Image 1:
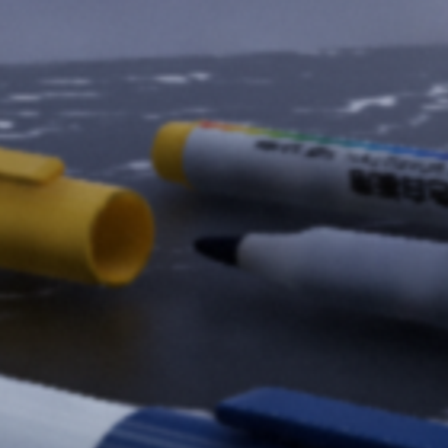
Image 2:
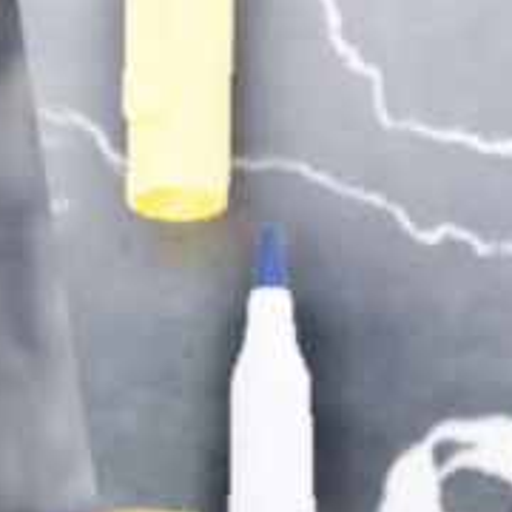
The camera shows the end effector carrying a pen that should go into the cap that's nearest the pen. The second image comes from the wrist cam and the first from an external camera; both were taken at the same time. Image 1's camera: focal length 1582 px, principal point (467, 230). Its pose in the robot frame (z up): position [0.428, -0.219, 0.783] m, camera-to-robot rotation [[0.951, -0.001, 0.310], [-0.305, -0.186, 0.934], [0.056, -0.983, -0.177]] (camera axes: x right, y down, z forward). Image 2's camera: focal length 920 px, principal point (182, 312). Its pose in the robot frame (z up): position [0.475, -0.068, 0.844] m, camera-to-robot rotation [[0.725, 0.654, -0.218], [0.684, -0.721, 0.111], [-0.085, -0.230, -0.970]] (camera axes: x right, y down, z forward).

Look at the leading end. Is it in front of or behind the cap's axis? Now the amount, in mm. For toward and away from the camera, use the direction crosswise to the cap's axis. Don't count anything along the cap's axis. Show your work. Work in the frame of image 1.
Image 1: leading end at (194, 244), cap at (121, 239)
Image 2: leading end at (269, 225), cap at (177, 204)
Let g be the gap along the axis, d the offset away from image 1's camera, and s the offset downward in image 1
s ≈ -0.9 mm
In image 1 it looks 8.0 mm out along the axis: 0.76 g + 0.65 d = 8.0
In image 2 it looks 10.1 mm across the axis (right is positive): 0.99 d - 0.16 s = 10.1
Solving: g = 1.9 mm, d = 10.1 mm
=> 10.1 mm behind
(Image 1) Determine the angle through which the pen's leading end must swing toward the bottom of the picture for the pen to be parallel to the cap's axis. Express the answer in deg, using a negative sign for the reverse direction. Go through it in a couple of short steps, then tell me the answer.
Leading end at (194, 244)
20 mm back along its center line: (341, 268)
If it were straight, that would be at (341, 272)
The difference has a component of 3.7 px toward the top of the picture
At about 9.39 px/mm, that's 3.7 / 9.39 = 0.4 mm
Its back end leans asin(0.4 / 20) = 1° that way, so its leading end points toward the bottom of the picture
=> -1
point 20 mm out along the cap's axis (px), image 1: (271, 267)
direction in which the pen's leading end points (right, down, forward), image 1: [-0.87, -0.12, 0.48]
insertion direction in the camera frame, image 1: [-0.86, -0.14, 0.48]
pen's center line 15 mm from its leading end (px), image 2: (270, 362)
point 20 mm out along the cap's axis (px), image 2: (173, 388)
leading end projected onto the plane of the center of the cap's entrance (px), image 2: (269, 209)
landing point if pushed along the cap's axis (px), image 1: (181, 242)
